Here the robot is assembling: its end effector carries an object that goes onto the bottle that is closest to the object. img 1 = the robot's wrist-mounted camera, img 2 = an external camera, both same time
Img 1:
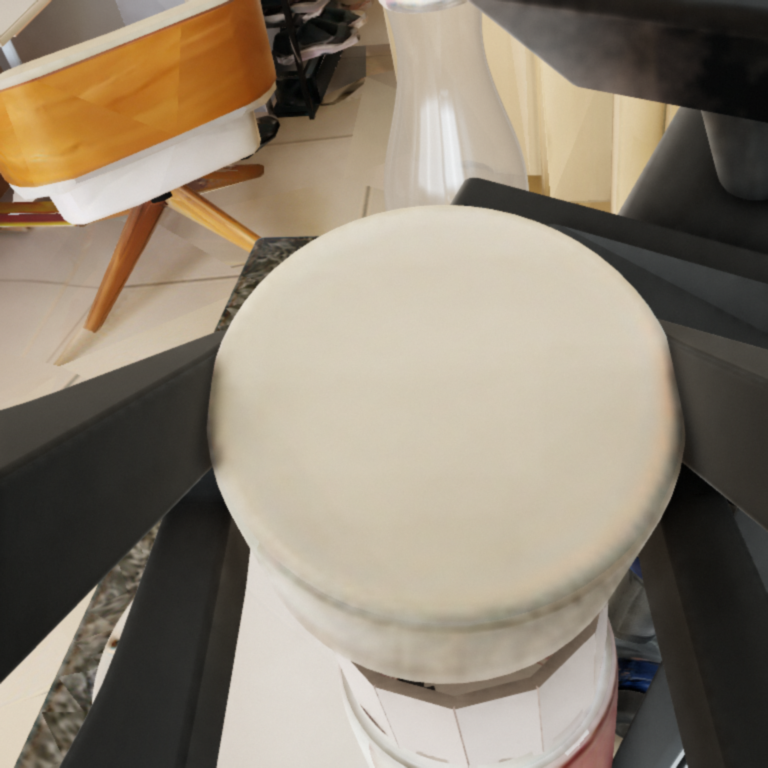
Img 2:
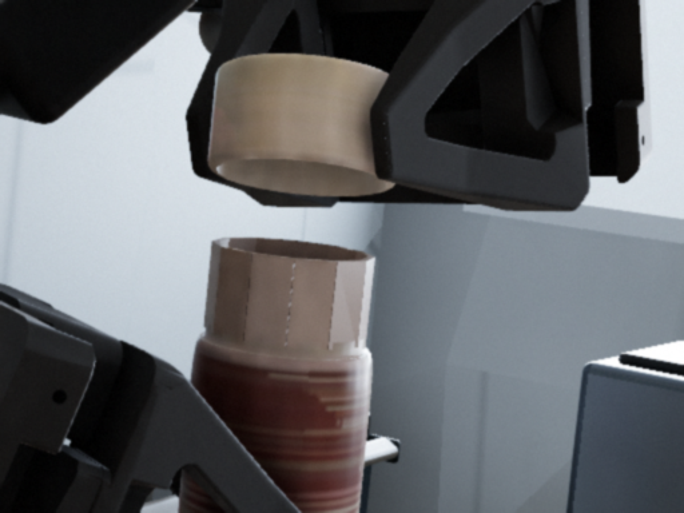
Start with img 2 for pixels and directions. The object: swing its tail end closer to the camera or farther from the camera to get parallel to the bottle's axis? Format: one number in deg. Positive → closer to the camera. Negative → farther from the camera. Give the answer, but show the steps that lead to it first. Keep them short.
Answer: If it were straight, the object would be seen about 86° from end-on
It's seen about 101° from end-on
Its tail end leans 101 - 86 = 15° farther from the camera, so its leading end points closer to the camera
So: +15
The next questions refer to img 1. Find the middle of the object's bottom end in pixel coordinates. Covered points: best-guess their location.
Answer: [440, 487]
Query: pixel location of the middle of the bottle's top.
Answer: [457, 562]
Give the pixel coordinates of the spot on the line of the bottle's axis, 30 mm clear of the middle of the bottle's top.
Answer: [426, 388]
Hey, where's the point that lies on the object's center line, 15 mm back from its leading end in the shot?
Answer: [441, 422]
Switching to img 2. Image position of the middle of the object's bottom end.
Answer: [301, 178]
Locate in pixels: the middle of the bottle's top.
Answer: [293, 248]
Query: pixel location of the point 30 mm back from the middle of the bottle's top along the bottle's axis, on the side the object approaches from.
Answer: [306, 105]
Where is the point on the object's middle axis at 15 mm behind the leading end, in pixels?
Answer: [308, 109]
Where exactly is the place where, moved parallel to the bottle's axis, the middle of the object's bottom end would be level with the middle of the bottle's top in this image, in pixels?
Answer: [295, 248]
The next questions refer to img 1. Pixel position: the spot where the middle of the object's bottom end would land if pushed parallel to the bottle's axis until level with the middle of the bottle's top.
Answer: [454, 562]
